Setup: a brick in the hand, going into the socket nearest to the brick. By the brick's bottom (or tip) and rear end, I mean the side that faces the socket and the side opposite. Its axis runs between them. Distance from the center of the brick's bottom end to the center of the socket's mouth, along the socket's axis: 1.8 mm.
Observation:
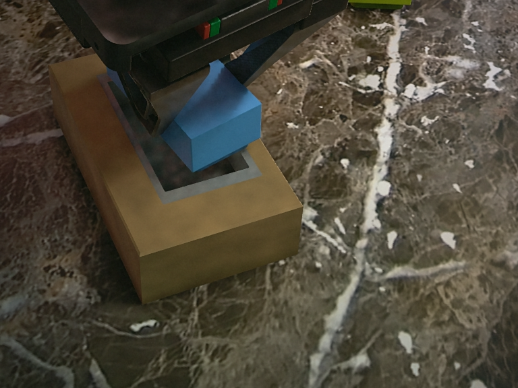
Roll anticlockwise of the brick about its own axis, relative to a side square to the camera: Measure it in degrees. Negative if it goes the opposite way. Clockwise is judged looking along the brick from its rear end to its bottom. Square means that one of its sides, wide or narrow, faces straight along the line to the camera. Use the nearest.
+30

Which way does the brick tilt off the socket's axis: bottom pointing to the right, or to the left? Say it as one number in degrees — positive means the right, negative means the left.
+2

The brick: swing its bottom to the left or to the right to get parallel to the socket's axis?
Left

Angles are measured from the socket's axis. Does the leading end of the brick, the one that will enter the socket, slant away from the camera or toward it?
away

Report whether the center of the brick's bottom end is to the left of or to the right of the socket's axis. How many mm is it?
Right, 3 mm

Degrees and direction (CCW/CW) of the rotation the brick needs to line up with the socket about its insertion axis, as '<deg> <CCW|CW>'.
11 CW

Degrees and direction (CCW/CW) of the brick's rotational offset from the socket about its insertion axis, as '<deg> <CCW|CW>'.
11 CCW

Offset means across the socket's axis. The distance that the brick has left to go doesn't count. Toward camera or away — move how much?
3 mm toward the camera.

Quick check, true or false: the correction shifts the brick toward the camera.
True

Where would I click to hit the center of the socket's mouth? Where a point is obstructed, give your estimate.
(175, 123)

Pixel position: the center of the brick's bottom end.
(182, 113)

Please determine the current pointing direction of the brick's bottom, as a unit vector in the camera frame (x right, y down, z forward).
[-0.02, 0.63, 0.78]

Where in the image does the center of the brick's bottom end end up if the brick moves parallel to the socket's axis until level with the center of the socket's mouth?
(182, 117)

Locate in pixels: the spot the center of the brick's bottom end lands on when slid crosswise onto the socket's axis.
(175, 120)
